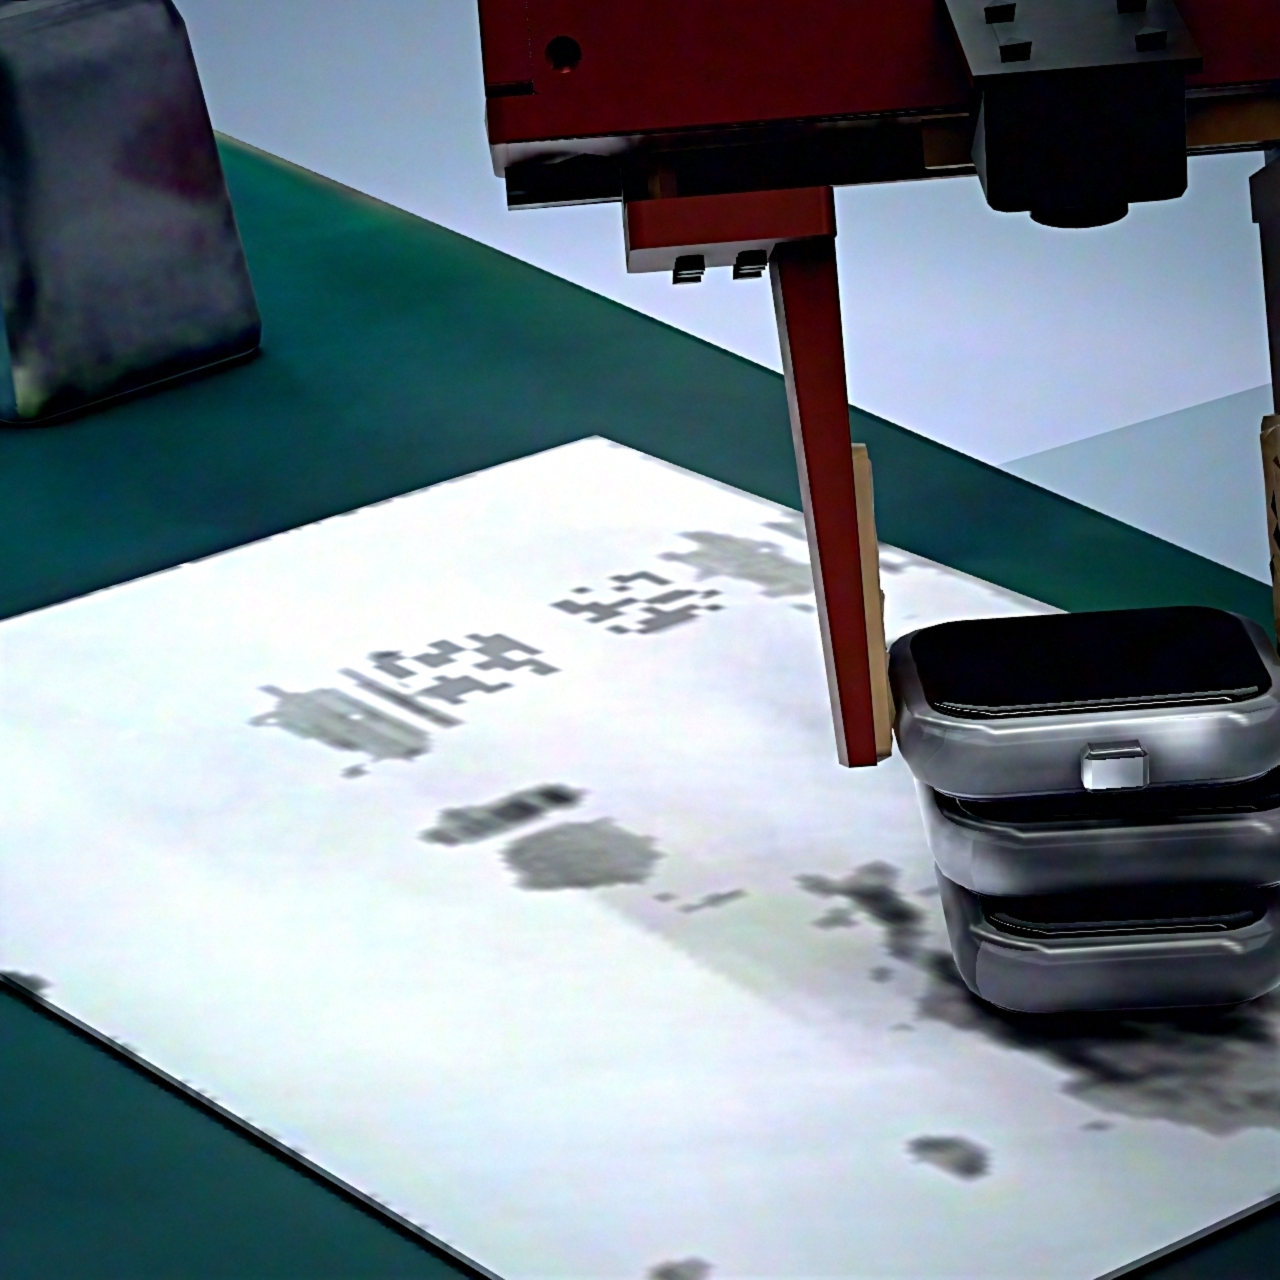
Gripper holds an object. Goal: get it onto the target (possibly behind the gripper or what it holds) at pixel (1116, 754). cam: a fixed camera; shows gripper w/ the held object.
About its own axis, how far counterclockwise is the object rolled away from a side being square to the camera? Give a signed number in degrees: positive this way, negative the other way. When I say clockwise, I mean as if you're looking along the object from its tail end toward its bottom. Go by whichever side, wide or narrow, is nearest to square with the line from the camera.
7
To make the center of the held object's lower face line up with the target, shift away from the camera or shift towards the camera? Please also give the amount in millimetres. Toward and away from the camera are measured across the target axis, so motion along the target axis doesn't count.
Away, 5.5 mm
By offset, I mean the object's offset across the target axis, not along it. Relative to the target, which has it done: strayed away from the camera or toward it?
toward
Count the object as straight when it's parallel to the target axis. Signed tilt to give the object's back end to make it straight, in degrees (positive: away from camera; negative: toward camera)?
-2°
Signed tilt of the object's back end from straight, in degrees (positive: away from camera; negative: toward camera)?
+2°
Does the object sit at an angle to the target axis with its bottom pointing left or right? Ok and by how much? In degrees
Right, 1°
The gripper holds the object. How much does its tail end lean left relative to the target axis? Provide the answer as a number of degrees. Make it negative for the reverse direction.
1
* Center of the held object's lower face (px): (1090, 758)
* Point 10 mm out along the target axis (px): (1116, 683)
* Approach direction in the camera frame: [0.03, 0.93, 0.37]
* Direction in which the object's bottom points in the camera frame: [0.05, 0.94, 0.33]
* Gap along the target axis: 1.8 mm
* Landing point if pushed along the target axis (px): (1090, 770)
